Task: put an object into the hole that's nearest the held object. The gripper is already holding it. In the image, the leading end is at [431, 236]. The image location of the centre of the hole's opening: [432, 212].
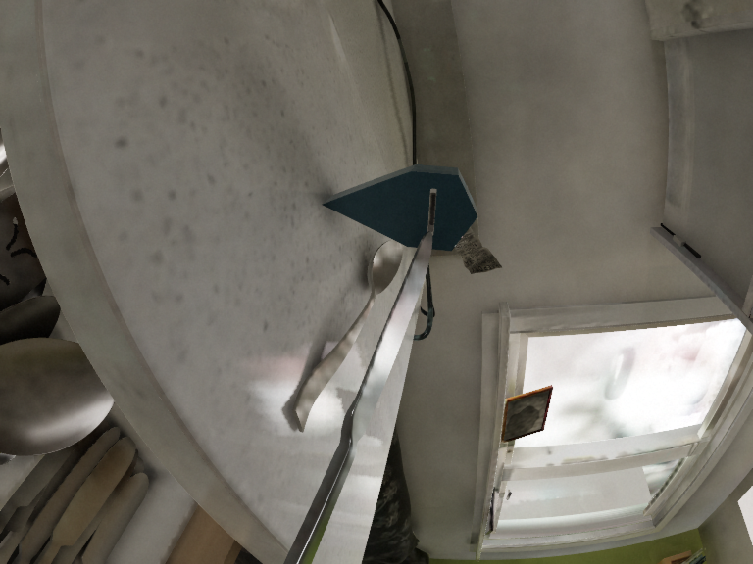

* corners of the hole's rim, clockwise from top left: [430, 192], [436, 192], [433, 232], [428, 231]
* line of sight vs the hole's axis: 17°
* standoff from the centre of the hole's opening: 29.6 mm
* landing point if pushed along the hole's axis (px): [435, 217]
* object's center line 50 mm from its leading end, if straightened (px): [421, 287]

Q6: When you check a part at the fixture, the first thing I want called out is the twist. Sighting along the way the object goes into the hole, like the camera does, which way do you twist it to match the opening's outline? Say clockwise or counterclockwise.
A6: clockwise

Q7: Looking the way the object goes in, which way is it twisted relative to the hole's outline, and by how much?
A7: Counterclockwise, 3°

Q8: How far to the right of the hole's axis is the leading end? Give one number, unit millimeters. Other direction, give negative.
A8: +2.3

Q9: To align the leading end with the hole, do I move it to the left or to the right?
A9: left

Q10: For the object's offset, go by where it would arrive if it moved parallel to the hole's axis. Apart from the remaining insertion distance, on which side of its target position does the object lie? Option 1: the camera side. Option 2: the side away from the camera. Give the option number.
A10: 2

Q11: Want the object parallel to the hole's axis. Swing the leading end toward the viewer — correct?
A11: no

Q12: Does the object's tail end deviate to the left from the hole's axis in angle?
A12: yes
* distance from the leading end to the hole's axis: 3.4 mm
